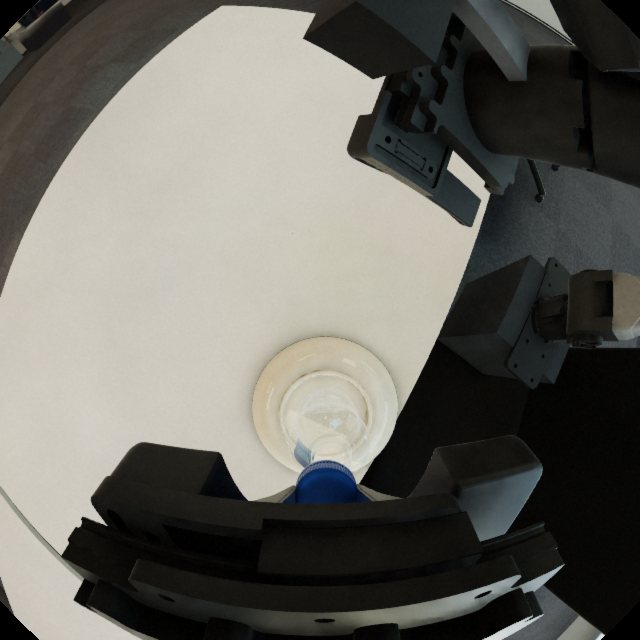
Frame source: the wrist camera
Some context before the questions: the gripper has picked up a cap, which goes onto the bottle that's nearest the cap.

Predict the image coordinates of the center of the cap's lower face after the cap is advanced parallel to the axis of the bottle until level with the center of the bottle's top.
(325, 463)
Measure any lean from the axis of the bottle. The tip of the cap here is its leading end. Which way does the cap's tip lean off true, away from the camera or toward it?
Away
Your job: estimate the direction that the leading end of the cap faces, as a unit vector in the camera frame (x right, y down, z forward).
[0.03, 0.23, 0.97]
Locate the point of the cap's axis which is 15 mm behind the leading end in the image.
(326, 496)
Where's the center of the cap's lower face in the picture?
(326, 487)
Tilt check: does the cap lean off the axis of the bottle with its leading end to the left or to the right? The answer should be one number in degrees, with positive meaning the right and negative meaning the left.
1
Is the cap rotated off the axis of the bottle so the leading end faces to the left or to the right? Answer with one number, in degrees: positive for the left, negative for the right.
-1
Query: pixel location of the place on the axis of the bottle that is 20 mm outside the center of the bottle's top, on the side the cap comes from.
(332, 477)
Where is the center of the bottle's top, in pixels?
(331, 464)
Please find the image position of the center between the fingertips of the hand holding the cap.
(324, 491)
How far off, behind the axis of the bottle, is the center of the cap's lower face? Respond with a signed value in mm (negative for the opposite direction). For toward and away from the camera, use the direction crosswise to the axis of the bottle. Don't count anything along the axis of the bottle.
-1.1
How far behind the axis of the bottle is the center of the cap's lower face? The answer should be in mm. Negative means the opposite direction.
-1.1
